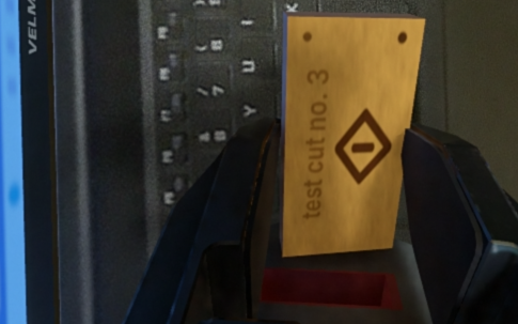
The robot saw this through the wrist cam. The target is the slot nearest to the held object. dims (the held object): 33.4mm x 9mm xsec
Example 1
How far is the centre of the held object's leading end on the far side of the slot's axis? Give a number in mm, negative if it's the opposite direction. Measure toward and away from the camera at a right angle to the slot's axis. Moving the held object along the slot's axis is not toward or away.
14.8
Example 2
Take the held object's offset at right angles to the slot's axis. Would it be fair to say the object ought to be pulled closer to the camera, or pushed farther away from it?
pulled
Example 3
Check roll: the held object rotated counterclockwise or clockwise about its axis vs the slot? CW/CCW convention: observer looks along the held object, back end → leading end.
counterclockwise
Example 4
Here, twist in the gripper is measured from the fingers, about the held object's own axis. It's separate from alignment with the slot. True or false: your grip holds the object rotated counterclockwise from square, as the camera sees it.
True
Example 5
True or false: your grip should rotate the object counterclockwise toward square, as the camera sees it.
False
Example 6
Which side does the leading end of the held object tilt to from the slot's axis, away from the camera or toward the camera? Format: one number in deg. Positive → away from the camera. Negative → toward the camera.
1
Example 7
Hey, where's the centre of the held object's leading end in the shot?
(335, 242)
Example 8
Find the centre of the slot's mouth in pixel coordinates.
(324, 287)
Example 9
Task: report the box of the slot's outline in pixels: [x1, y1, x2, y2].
[255, 268, 392, 307]
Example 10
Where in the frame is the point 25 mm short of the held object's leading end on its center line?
(341, 171)
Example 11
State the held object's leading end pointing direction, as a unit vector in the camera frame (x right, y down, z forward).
[-0.04, 0.93, 0.37]
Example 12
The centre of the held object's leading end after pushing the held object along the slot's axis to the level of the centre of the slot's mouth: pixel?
(334, 251)
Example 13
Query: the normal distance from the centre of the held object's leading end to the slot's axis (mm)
15.0
